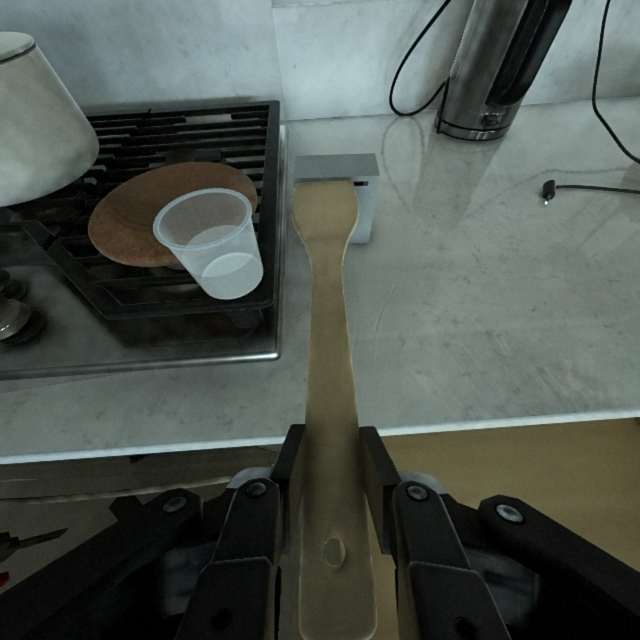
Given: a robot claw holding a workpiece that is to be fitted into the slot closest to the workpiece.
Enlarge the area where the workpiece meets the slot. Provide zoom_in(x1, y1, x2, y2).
zoom_in(210, 150, 470, 410)
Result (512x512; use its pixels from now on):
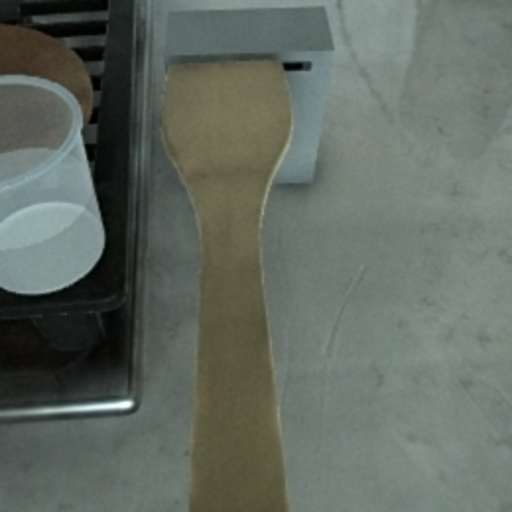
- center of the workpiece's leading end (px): [224, 63]
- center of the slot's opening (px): [244, 67]
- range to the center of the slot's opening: 29.2 cm
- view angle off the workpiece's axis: 24°
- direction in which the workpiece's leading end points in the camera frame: [-0.01, -0.81, 0.59]
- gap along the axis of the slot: 0.6 mm
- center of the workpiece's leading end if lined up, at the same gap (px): [244, 68]
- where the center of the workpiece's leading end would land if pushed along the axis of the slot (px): [224, 63]

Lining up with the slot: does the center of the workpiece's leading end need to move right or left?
right

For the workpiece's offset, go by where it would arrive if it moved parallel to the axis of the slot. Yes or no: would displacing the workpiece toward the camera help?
No

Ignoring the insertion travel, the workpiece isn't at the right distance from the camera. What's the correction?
Move it farther from the camera.

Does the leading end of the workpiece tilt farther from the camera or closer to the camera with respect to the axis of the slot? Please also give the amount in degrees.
farther, 4°

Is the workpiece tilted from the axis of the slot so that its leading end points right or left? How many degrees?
left, 1°
